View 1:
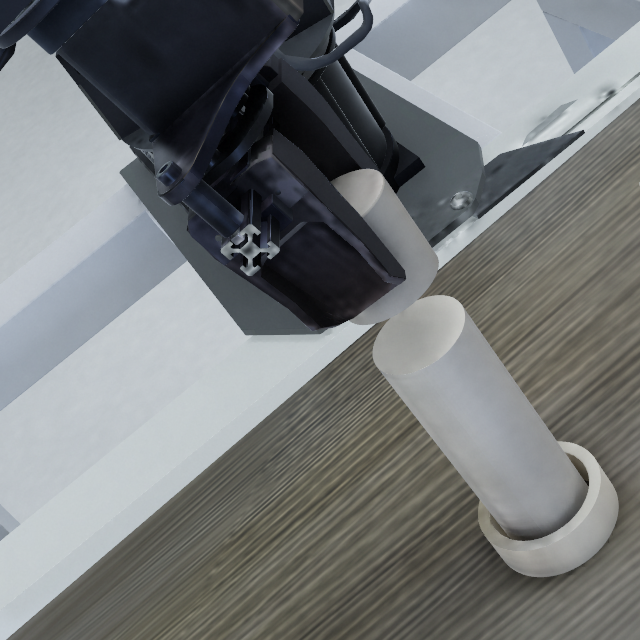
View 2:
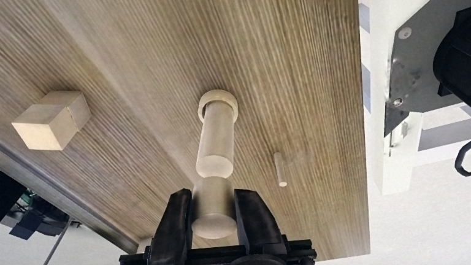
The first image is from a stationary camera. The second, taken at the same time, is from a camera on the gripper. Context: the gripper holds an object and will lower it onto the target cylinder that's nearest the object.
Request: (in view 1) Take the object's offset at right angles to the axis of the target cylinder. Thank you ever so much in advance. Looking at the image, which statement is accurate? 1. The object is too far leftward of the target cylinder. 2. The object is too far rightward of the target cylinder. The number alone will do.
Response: 2
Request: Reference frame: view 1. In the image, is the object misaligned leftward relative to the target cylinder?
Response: No
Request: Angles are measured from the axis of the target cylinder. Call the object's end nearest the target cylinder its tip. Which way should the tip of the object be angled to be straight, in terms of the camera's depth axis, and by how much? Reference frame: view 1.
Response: Away from the camera, 5°
